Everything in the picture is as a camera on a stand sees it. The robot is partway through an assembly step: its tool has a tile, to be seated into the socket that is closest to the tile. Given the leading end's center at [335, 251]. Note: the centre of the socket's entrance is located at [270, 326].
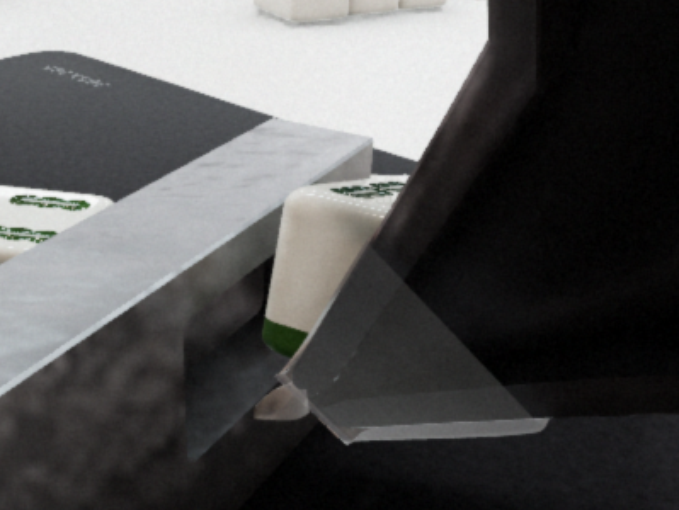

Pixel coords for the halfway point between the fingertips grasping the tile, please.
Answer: [402, 332]
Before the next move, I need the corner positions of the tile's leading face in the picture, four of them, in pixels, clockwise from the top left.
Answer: [280, 185], [402, 172], [375, 299], [253, 349]
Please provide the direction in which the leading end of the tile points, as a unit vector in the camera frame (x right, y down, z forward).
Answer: [-0.87, -0.30, 0.39]
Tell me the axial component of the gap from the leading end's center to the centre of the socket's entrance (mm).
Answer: 5.9
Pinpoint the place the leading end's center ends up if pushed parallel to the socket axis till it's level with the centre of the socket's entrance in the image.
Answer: [300, 242]
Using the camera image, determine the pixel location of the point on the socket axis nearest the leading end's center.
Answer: [304, 336]
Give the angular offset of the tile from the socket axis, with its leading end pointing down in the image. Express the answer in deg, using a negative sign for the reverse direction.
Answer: -1
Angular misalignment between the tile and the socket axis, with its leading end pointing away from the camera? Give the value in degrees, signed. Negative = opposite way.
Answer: 0
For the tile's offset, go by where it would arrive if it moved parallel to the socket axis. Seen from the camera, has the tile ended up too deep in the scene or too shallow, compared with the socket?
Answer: Too deep
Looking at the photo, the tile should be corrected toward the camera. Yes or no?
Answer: Yes
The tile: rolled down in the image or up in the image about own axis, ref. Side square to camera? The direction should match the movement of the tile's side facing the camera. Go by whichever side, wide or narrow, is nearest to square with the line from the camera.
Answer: Down
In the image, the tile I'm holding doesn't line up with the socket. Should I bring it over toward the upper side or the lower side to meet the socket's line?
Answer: lower
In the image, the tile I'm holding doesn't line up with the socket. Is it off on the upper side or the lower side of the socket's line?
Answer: upper
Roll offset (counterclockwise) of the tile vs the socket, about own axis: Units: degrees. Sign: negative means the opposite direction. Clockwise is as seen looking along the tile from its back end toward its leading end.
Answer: -16
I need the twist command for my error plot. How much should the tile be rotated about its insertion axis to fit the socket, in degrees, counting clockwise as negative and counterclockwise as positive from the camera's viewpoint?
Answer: 16°
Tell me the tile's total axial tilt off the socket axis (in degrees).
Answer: 1
